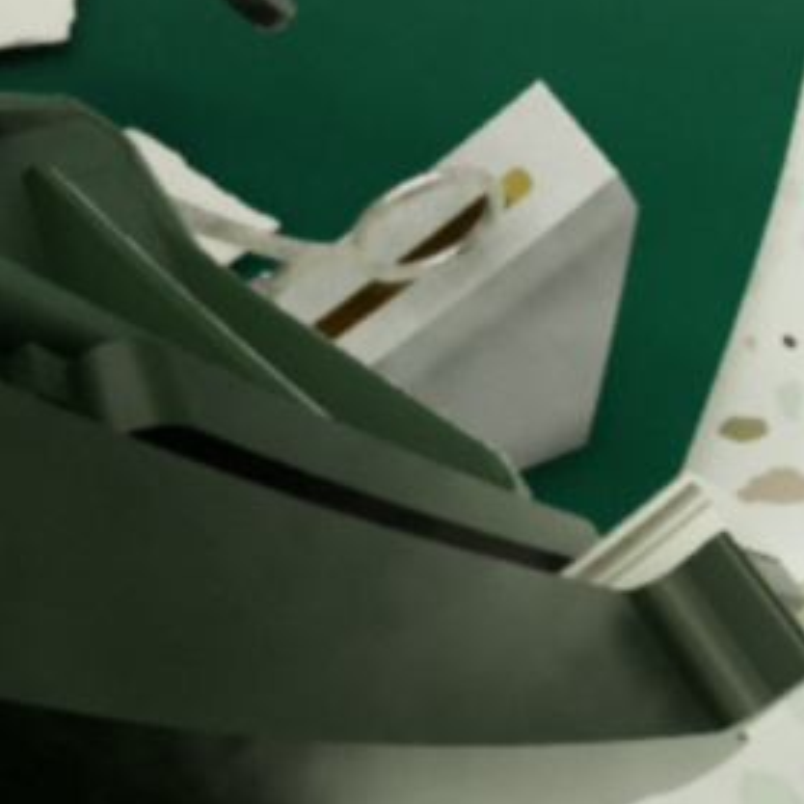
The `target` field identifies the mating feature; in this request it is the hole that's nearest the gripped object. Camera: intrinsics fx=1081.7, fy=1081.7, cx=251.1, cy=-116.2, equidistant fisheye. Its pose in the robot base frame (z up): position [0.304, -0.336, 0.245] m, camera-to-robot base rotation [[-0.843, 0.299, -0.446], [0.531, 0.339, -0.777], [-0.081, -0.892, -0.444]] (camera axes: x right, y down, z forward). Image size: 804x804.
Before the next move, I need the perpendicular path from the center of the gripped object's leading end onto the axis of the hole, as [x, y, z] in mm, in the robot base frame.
[2.3, -5.3, 0.1]
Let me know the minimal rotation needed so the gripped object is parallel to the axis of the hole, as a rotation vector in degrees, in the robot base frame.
[-13, 0, 10]
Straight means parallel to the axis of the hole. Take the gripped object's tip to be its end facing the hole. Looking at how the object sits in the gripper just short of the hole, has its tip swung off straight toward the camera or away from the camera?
Its tip has swung 13.8° toward the camera.
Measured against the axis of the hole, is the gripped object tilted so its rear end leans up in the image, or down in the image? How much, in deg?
Up, 9.4°
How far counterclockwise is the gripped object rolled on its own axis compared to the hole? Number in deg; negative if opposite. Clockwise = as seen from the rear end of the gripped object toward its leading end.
0.6
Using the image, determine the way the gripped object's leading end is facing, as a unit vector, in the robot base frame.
[-0.61, 0.01, -0.80]
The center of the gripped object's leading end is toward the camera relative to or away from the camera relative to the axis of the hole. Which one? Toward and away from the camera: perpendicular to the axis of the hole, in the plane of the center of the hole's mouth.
Toward
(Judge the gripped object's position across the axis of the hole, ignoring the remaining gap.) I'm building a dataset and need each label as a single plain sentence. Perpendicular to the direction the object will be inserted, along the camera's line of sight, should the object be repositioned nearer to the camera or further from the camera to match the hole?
It should be repositioned further from the camera.
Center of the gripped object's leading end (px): (360,335)
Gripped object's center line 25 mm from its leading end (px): (278,299)
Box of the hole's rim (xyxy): [169, 183, 513, 445]
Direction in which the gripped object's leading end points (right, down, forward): [0.58, 0.53, 0.61]
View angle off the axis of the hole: 20.3°
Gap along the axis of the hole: 0.0019 m
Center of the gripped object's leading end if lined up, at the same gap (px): (331,323)
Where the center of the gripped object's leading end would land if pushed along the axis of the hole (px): (364,336)
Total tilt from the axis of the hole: 16.6°
